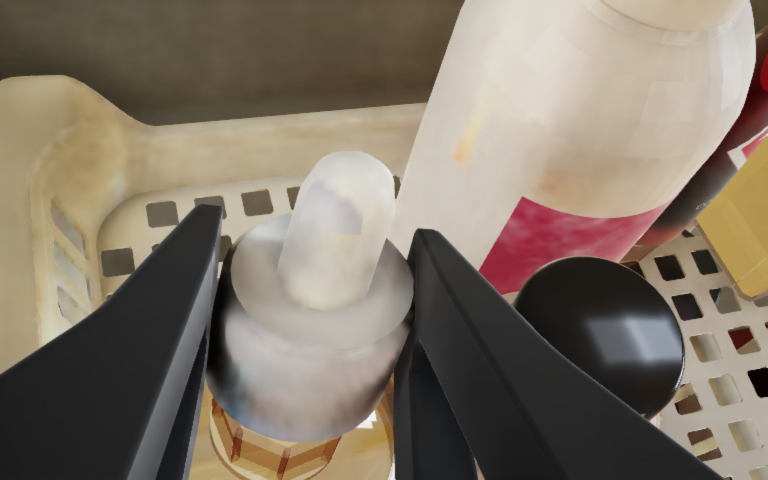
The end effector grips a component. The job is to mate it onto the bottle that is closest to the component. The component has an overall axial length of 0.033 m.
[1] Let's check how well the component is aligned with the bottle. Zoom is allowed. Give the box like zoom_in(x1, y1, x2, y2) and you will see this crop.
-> zoom_in(60, 80, 460, 480)
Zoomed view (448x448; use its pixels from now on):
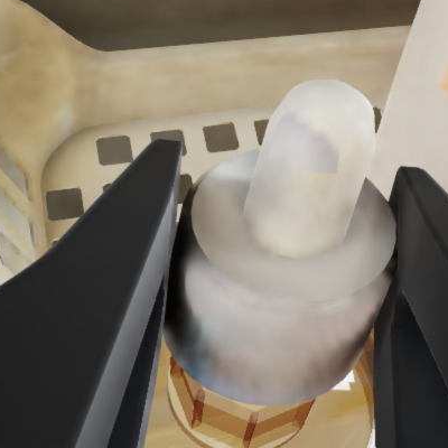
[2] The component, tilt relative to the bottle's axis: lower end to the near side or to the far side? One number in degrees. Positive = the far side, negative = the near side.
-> -15
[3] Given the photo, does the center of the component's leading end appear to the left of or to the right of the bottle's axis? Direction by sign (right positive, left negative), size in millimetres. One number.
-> +0.5
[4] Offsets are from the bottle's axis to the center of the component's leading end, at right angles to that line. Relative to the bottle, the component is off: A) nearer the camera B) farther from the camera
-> B
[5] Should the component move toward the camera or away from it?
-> toward
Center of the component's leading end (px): (265, 314)
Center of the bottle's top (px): (254, 341)
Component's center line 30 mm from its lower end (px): (305, 127)
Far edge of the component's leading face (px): (285, 239)
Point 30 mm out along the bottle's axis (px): (281, 231)
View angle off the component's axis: 37°
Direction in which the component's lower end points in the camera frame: [-0.20, 0.70, 0.69]
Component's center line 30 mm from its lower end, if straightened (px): (297, 191)
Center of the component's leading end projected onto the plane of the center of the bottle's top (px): (261, 331)
